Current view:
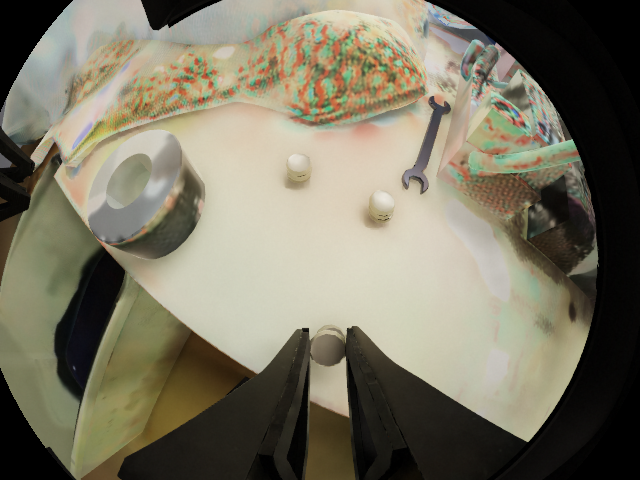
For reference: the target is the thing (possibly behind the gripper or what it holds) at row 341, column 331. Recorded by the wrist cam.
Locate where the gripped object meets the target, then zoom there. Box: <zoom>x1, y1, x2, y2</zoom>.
<zoom>270, 290, 370, 390</zoom>
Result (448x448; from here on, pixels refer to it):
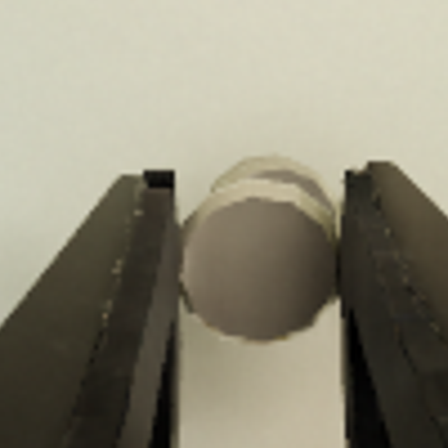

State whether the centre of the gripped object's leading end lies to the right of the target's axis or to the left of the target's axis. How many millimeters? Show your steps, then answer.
Leading end at [258, 257], target at [277, 228]
Gap along the axis ≈ 21.4 mm
Pushed straight on, it lands at [243, 230]
Its miss has a component of 33.9 px left
Scale that way ≈ 8.66 px/mm
Offset = 33.9 / 8.66 = 3.9 mm
Final answer: Left, 3.9 mm

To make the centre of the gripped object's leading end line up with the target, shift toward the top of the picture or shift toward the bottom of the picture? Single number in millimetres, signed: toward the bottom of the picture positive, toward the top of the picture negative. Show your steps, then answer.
Leading end at [258, 257], target at [277, 228]
Gap along the axis ≈ 21.4 mm
Pushed straight on, it lands at [243, 230]
Its miss has a component of 1.9 px toward the bottom of the picture
Scale that way ≈ 8.37 px/mm
Offset = 1.9 / 8.37 = 0.2 mm
Final answer: -0.2

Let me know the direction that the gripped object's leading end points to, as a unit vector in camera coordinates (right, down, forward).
[0.02, 0.19, 0.98]

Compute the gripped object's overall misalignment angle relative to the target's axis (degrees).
8 degrees
